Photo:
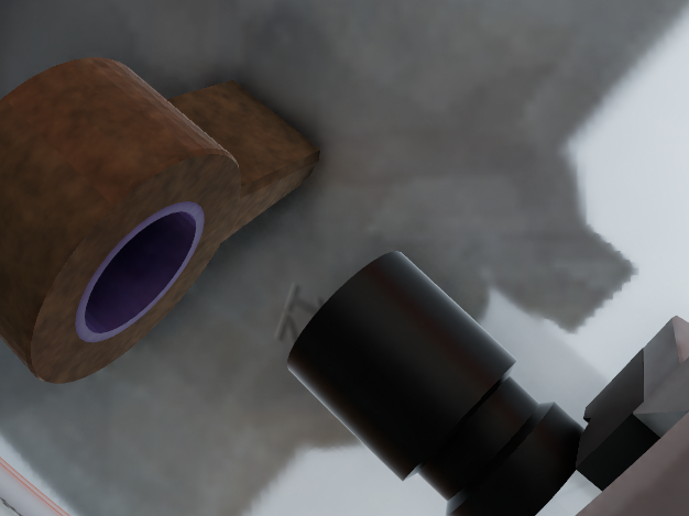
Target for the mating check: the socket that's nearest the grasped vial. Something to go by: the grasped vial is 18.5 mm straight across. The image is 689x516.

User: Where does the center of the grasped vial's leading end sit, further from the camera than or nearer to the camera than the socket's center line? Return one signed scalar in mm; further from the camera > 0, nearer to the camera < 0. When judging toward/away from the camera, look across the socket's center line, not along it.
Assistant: -4
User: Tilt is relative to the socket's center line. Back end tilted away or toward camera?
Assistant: toward
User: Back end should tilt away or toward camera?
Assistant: away
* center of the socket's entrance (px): (141, 273)
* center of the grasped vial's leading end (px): (346, 312)
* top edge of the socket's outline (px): (192, 215)
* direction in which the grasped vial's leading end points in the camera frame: [-0.73, -0.68, 0.12]
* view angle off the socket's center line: 67°
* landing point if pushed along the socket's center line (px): (201, 187)
